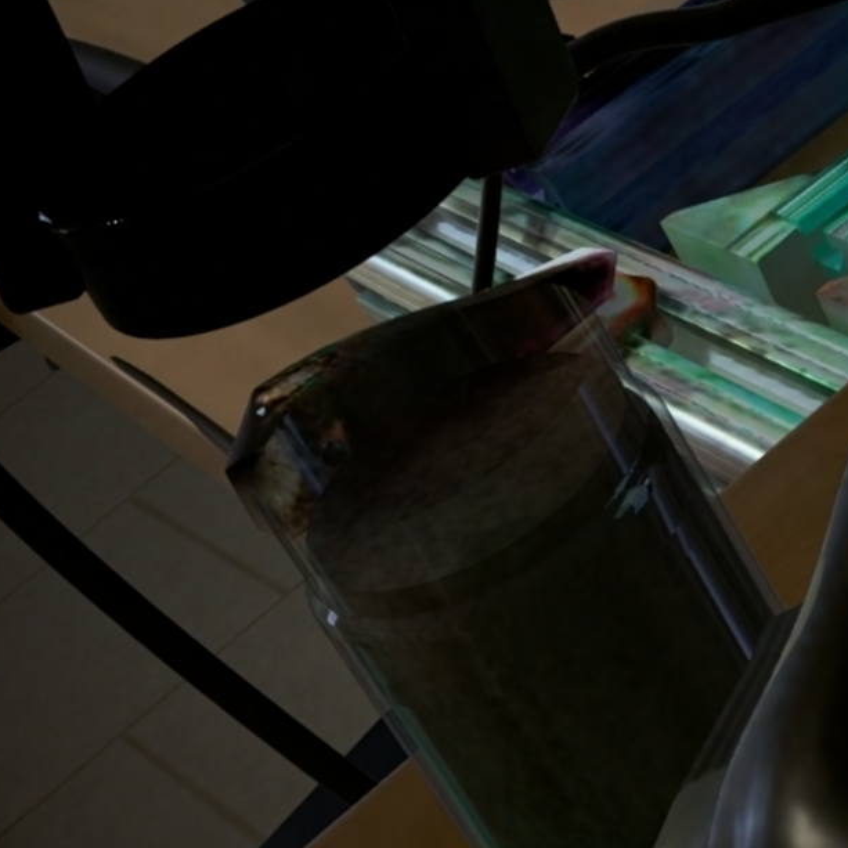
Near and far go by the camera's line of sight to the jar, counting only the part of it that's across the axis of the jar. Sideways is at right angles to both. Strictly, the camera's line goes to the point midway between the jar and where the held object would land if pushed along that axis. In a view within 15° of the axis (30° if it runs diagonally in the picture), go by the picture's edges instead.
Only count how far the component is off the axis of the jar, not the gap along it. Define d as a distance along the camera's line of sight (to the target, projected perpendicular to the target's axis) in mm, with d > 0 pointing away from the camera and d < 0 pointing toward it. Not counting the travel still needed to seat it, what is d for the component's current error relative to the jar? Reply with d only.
1.7
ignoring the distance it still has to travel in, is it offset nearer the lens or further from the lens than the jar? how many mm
further from the lens, 1.7 mm
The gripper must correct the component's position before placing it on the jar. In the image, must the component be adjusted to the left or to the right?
To the left
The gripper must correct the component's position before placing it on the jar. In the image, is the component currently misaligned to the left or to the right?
To the right
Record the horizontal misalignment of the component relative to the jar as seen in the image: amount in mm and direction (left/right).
0.8 mm right
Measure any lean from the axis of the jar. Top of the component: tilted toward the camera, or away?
Away
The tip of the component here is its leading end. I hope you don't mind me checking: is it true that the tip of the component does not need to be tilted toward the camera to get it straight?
Yes
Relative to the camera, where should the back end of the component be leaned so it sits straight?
Toward the camera
